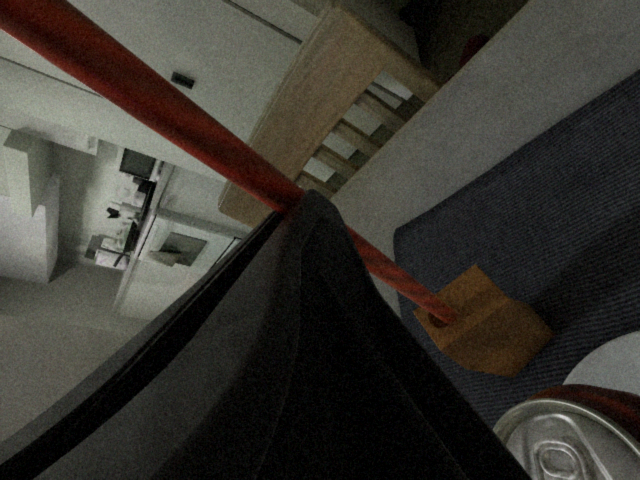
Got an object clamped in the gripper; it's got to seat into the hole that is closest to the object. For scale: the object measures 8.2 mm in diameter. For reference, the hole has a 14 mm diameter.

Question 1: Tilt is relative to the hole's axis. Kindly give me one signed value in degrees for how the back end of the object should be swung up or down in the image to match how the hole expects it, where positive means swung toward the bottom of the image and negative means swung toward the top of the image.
-6°
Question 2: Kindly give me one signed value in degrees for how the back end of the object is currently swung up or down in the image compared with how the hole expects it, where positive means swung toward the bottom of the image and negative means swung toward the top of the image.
+6°
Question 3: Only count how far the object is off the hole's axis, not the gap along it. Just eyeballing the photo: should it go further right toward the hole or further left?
It should go further left.
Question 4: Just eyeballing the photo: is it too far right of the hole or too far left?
It's too far right.
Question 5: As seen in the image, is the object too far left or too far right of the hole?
Too far right
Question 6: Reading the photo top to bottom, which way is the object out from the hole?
Toward the bottom
